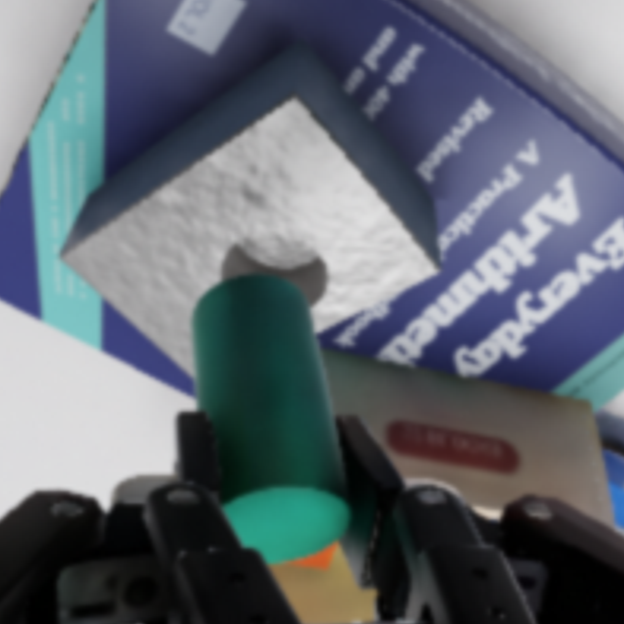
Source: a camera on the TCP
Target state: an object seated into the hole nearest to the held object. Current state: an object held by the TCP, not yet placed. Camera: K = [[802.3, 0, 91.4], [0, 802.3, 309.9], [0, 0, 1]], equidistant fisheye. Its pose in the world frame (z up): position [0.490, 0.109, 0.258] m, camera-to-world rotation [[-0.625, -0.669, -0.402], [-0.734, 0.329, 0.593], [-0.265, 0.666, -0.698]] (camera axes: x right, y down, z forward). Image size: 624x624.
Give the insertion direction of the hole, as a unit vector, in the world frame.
[0.00, 0.00, -1.00]
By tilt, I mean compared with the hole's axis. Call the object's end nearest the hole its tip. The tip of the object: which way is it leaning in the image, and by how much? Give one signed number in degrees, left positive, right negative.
13°
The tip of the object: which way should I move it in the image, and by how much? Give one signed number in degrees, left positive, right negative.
-13°
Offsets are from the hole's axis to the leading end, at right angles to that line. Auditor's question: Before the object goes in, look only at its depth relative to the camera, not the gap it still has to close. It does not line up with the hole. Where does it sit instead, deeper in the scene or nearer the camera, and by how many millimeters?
Nearer the camera, 16.8 mm
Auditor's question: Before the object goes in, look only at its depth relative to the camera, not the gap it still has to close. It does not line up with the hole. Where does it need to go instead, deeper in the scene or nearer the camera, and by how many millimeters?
Deeper in the scene, 16.8 mm
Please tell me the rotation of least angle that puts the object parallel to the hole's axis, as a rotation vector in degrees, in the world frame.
[-10, 8, 0]
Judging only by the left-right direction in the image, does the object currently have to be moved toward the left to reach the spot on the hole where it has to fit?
No
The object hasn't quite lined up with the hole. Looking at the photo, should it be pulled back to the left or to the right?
It should be pulled back to the right.
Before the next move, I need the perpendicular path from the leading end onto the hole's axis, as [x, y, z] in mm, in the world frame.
[-15.8, 7.2, 0.0]
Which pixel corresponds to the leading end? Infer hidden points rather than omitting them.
(250, 318)
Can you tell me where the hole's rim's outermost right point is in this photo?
(327, 285)
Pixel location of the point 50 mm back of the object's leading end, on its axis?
(274, 487)
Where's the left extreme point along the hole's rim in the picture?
(220, 267)
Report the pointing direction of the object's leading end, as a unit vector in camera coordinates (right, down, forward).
[0.04, -0.68, 0.73]
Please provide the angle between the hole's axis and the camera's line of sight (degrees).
40°
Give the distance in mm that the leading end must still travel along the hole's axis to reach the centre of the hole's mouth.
37.3 mm
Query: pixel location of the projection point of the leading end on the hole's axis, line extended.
(259, 367)
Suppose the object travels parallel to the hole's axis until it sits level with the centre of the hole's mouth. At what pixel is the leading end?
(266, 228)
